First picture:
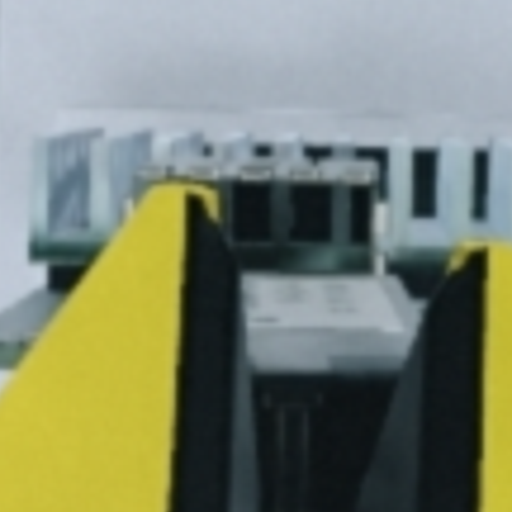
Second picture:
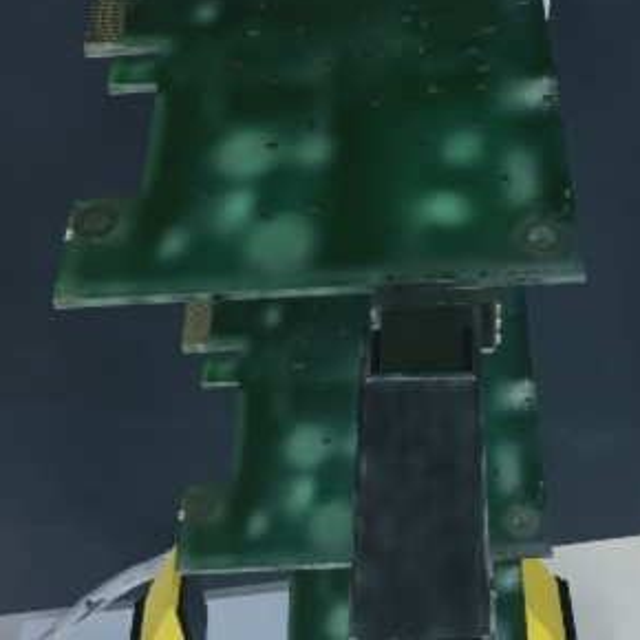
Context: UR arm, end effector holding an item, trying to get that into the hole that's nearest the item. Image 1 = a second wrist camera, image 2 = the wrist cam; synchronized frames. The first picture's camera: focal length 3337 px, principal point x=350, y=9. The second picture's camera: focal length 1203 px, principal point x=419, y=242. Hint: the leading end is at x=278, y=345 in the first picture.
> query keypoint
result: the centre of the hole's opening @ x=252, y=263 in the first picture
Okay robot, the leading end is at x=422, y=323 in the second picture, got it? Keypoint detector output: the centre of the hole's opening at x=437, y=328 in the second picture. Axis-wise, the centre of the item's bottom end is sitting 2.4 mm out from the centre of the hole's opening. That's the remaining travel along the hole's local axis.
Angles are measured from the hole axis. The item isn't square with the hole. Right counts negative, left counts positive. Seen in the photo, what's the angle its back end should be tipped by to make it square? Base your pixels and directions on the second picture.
-2°

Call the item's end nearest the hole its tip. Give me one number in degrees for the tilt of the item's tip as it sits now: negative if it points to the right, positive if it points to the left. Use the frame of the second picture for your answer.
-2°
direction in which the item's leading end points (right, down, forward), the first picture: [-0.03, 0.01, 1.00]
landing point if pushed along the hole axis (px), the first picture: x=280, y=342
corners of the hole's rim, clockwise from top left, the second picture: x=376, y=307, x=495, y=301, x=494, y=348, x=381, y=354
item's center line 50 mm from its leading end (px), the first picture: x=290, y=453
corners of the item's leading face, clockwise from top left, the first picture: x=161, y=270, x=398, y=274, x=396, y=420, x=159, y=417
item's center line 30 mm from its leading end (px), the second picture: x=421, y=563
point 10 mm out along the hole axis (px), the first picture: x=246, y=273
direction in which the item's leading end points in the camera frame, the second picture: [0.00, -0.76, 0.65]
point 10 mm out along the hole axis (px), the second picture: x=440, y=398
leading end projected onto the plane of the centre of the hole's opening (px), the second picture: x=421, y=306

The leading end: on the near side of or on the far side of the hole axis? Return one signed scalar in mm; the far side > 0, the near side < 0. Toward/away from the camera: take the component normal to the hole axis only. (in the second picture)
-4.5

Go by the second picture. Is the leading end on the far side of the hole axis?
no

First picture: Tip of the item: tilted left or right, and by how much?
Left by 2°

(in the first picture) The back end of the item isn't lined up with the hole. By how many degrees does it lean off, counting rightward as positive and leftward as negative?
+2°
